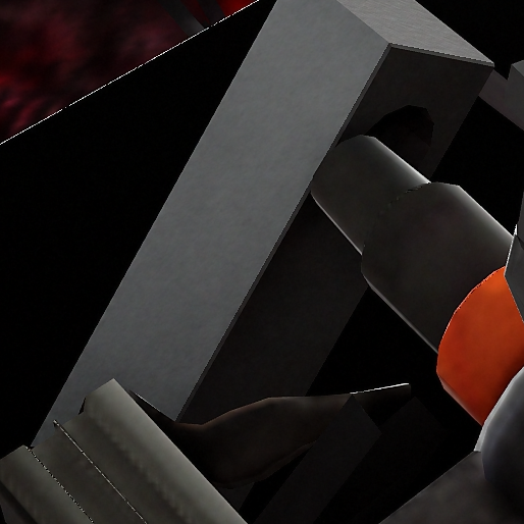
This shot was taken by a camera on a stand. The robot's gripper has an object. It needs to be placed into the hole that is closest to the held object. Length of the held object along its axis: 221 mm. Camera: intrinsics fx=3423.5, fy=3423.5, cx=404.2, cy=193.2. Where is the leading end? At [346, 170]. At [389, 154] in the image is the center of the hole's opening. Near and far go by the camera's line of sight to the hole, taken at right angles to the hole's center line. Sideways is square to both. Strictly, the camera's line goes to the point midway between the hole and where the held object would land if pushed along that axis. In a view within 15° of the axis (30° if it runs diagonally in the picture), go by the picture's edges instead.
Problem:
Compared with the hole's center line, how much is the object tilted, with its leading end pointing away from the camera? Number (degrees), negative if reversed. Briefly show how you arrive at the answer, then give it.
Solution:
If it were straight, the object would be seen about 57° from end-on
It's seen about 55° from end-on
Its tail end leans 57 - 55 = 2° nearer to the camera, so its leading end points further from the camera
Final answer: 2
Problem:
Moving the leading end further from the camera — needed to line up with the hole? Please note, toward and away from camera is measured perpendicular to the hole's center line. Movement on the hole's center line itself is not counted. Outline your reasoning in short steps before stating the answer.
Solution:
Leading end at [346, 170], hole at [389, 154]
Gap along the axis ≈ 2.4 mm
Pushed straight in, it lands at [336, 162]
Its miss has a component of 35.2 px nearer to the camera
Scale that way ≈ 3.42 px/mm
Offset = 35.2 / 3.42 = 10.3 mm
Final answer: yes
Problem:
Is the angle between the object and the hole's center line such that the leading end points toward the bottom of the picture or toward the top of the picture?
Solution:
up
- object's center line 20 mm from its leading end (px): [422, 244]
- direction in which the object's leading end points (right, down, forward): [-0.60, -0.57, 0.56]
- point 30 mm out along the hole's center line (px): [513, 258]
